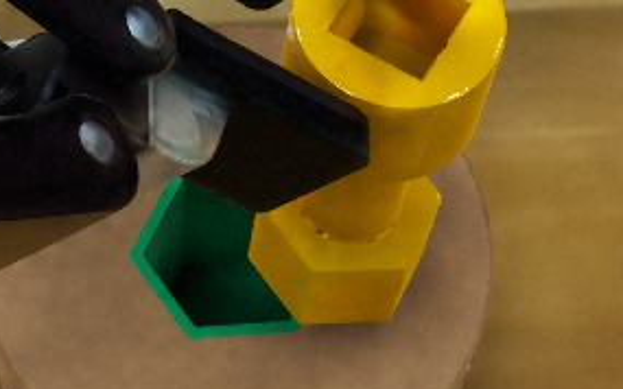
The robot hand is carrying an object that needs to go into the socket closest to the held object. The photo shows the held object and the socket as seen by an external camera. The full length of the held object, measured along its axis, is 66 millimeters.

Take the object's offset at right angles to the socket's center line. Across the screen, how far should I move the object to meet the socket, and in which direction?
16 mm to the left
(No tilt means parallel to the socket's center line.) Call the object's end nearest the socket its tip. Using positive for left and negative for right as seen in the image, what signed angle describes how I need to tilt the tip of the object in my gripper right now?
-2°
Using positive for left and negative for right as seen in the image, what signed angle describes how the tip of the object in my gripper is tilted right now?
2°
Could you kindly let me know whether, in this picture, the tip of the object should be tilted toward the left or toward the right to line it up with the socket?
The tip should be tilted toward the right.
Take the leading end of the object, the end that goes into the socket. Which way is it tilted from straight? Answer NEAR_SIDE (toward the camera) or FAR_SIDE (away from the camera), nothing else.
NEAR_SIDE
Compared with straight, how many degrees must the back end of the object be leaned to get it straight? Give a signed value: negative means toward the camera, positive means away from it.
-5°
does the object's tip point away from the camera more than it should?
no
